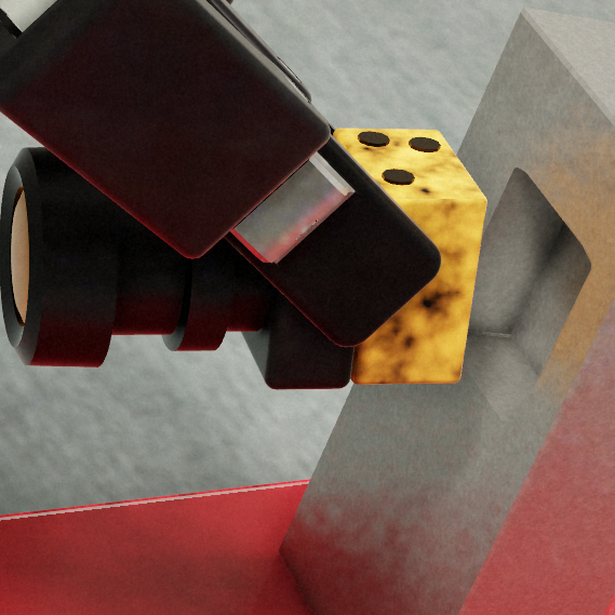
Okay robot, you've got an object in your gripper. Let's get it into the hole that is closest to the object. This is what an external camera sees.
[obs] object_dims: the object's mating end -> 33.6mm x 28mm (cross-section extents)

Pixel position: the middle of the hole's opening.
(514, 297)

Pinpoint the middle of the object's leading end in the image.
(450, 255)

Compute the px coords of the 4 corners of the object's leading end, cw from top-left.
(440, 127), (489, 198), (461, 385), (414, 308)

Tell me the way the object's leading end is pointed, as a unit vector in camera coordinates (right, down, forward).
[0.94, -0.02, 0.33]

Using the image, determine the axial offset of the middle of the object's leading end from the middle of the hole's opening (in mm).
11.1 mm

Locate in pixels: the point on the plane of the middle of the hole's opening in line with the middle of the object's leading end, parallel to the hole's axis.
(507, 261)

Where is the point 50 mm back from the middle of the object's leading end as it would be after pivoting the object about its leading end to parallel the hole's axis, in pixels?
(176, 225)

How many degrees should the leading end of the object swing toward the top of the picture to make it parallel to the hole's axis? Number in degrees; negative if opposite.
-5.8

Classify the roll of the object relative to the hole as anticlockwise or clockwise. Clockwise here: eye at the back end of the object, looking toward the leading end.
anticlockwise

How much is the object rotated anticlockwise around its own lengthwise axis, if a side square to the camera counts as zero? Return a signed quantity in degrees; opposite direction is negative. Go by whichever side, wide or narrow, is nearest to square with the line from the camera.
-25.3

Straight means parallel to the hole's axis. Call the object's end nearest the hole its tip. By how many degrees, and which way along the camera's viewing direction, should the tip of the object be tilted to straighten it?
15.0° away from the camera

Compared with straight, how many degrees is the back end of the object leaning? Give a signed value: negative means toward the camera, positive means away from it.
+15.0°

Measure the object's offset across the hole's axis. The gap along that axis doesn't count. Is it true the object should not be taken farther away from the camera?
Yes

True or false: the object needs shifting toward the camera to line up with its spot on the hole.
True

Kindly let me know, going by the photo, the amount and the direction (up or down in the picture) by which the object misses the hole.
Up, 5.7 mm

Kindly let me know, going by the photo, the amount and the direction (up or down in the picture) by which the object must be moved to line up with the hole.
Down, 5.7 mm
